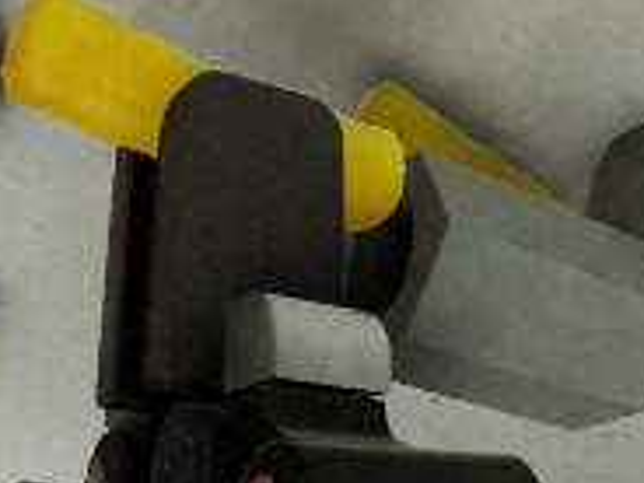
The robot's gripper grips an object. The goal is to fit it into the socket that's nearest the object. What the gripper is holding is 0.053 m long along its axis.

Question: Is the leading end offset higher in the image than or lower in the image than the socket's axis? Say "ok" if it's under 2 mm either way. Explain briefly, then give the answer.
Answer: Leading end at [387, 187], socket at [378, 256]
Gap along the axis ≈ 3.8 mm
Pushed straight in, it lands at [410, 196]
Its miss has a component of 67.9 px up in the image
Scale that way ≈ 7.4 px/mm
Offset = 67.9 / 7.4 = 9.2 mm
=> higher
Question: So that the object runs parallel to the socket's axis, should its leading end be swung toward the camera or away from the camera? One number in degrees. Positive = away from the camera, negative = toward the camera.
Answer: -1
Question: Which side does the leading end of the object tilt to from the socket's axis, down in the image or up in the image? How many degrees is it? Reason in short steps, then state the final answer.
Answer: Leading end at [387, 187]
50 mm back along its center line: [41, 44]
If it were straight, that would be at [40, 44]
The difference has a component of 0.1 px down in the image
At about 8.5 px/mm, that's 0.1 / 8.5 = 0.0 mm
Its tail end leans asin(0.0 / 50) = 0° that way
=> 0°
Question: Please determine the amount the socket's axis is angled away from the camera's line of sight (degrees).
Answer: 60
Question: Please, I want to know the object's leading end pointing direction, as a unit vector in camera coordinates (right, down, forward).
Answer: [0.85, 0.39, 0.34]
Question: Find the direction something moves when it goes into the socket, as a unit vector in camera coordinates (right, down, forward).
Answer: [0.86, 0.39, 0.32]
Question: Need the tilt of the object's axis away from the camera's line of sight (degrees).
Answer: 60
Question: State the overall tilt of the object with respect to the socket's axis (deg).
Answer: 1
